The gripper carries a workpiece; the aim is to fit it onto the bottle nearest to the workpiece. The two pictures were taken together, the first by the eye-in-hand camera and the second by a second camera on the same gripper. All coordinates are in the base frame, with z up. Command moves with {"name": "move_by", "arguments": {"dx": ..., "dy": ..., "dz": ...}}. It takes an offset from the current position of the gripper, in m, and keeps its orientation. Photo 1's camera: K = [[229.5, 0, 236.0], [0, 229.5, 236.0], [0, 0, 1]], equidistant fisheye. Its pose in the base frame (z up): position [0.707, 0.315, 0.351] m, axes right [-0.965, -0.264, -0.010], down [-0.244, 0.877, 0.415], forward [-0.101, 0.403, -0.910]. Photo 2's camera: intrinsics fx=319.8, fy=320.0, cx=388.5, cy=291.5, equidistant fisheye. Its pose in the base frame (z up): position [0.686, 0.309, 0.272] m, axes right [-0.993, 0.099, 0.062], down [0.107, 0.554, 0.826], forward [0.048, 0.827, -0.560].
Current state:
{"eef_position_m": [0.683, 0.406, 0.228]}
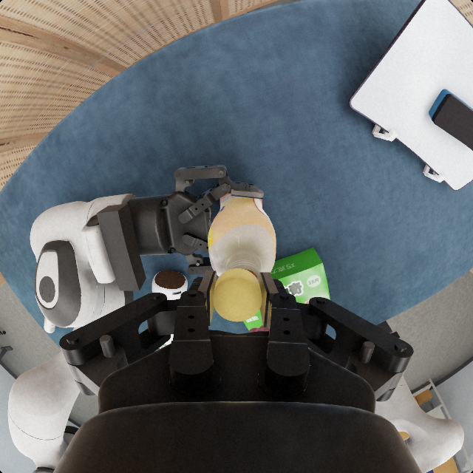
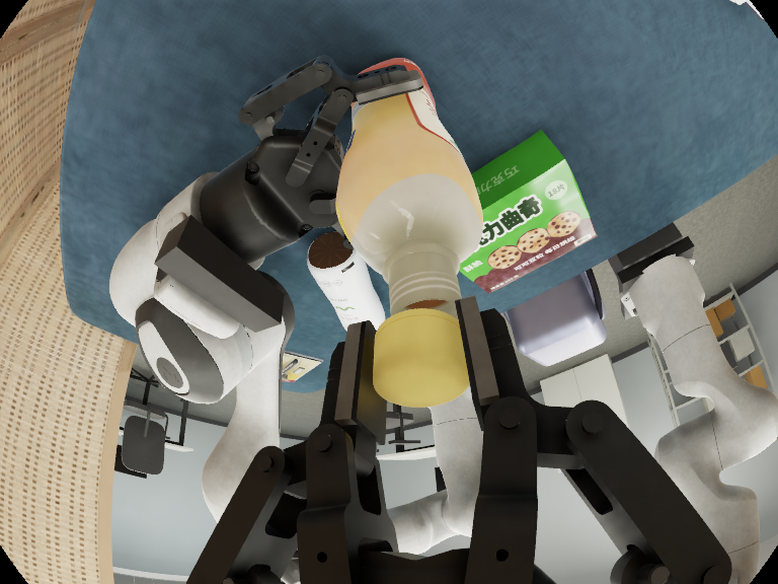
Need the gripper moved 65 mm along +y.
{"name": "move_by", "arguments": {"dx": 0.000, "dy": 0.065, "dz": 0.000}}
